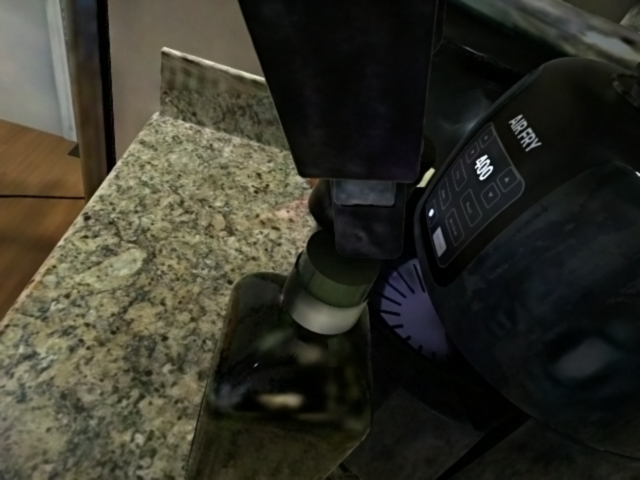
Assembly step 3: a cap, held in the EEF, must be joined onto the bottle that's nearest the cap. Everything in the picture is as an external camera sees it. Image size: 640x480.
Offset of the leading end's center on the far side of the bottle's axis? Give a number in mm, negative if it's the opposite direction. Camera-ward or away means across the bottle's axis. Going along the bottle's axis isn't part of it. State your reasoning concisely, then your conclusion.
Leading end at [345, 214], bottle at [343, 255]
Gap along the axis ≈ 4.5 mm
Pushed straight on, it lands at [342, 222]
Its miss has a component of 28.6 px away from the camera
Scale that way ≈ 1.76 px/mm
Offset = 28.6 / 1.76 = 16.2 mm
Answer: 16.2

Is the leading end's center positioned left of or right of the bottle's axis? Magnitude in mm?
5.7 mm left

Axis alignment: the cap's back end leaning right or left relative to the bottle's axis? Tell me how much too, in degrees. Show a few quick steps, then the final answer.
Leading end at [345, 214]
10 mm back along its center line: [358, 194]
If it were straight, that would be at [355, 194]
The difference has a component of 3.0 px right
At about 2.78 px/mm, that's 3.0 / 2.78 = 1.1 mm
Its back end leans asin(1.1 / 10) = 6° that way, so its leading end points left
Answer: 6° right

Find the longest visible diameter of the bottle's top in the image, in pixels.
78

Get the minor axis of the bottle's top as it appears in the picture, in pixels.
53

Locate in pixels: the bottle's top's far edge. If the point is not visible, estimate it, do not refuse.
[353, 232]

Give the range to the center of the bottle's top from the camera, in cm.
14.5 cm
